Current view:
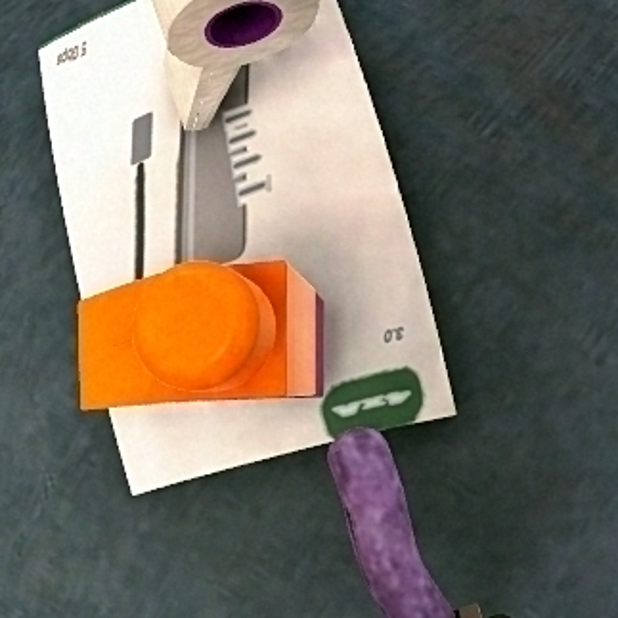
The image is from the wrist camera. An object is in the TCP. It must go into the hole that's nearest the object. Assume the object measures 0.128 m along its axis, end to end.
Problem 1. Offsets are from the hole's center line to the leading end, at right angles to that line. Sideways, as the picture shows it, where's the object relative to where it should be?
Too far left
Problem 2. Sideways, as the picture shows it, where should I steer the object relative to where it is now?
Further right
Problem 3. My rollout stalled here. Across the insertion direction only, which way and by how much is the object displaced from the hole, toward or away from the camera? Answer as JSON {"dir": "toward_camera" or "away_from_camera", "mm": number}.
{"dir": "away_from_camera", "mm": 5}
